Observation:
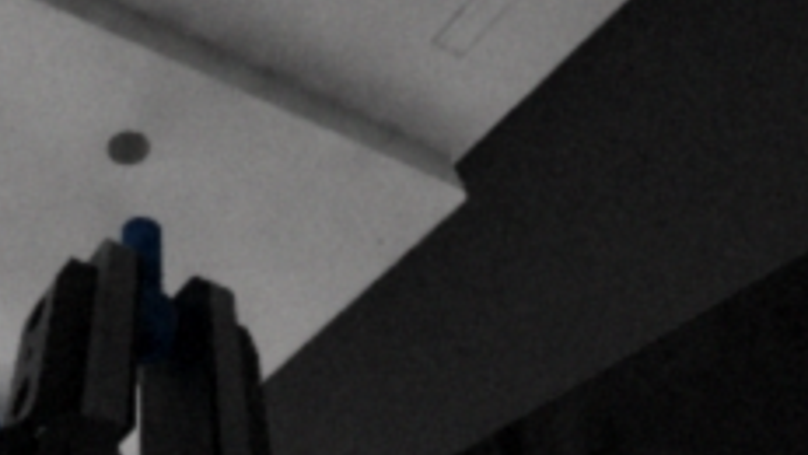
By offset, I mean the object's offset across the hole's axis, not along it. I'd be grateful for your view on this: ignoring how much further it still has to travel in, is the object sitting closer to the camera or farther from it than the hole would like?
farther

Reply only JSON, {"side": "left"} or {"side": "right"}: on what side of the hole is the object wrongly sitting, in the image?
{"side": "right"}

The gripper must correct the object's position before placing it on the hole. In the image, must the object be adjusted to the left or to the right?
To the left

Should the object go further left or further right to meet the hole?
left
